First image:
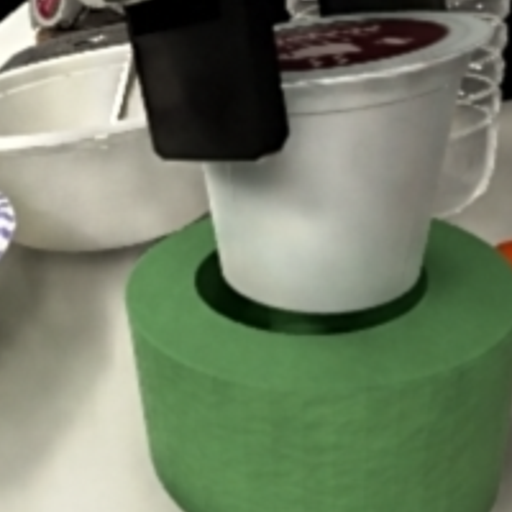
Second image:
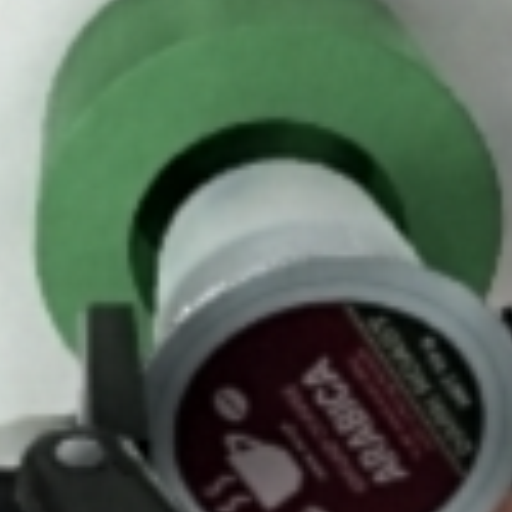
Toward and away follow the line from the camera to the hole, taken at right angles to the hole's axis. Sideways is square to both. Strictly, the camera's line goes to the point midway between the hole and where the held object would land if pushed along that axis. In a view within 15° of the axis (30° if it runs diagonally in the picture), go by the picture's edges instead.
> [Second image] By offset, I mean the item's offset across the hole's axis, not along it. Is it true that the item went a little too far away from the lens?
Yes
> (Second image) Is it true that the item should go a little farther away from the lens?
No
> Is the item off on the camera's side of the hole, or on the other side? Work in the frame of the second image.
the other side
